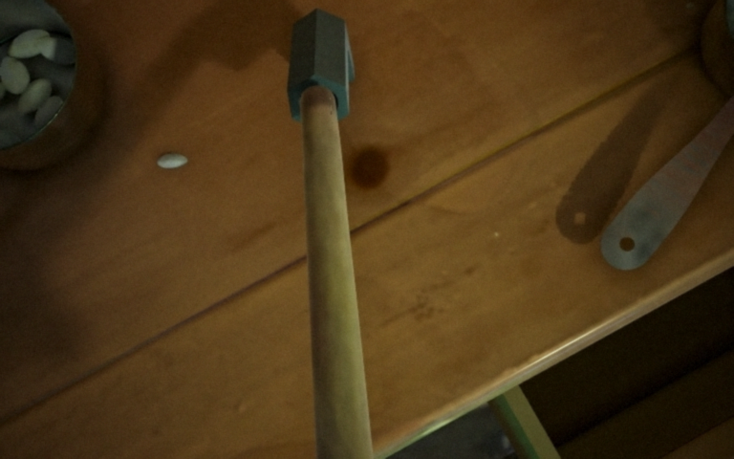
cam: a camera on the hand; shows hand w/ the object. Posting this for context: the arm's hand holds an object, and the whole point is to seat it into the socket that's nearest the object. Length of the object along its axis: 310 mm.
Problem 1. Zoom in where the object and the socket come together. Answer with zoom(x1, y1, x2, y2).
zoom(230, 30, 390, 190)
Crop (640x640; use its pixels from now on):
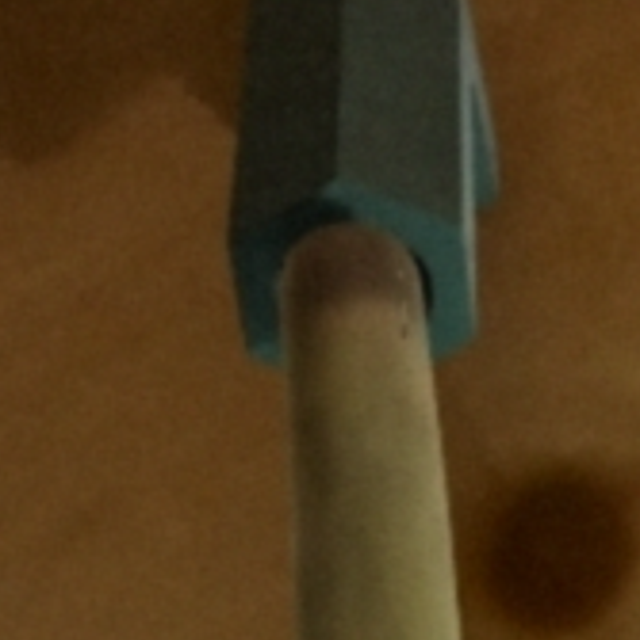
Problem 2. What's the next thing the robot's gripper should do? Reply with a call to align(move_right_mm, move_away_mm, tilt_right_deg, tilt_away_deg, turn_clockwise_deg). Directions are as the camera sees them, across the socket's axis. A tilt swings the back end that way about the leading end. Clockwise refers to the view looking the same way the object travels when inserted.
align(0.5, 6.6, -4, -3, 0)
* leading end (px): (347, 263)
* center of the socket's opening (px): (353, 293)
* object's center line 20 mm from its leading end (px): (360, 418)
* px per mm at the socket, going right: 11.8
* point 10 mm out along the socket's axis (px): (351, 361)
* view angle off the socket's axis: 33.8 deg
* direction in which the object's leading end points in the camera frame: [-0.10, -0.73, 0.67]
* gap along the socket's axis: 5.4 mm
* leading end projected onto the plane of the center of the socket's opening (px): (349, 227)
